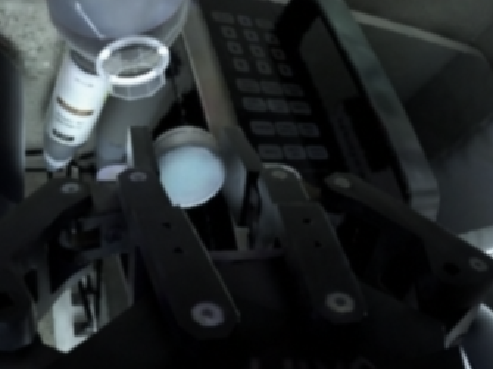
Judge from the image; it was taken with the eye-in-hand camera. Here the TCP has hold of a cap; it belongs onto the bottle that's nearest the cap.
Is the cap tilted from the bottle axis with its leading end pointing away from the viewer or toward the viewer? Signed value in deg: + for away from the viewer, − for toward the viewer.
+32

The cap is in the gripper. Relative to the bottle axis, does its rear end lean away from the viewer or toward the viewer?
toward

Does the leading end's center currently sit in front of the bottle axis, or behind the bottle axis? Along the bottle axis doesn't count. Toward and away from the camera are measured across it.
behind

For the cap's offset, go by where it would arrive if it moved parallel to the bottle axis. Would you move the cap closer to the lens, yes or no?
Yes
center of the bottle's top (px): (136, 82)
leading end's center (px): (183, 160)
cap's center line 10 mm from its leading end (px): (187, 174)
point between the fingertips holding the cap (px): (182, 150)
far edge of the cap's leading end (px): (189, 190)
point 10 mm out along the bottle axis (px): (141, 104)
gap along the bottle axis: 28.5 mm
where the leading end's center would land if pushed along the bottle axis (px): (168, 97)
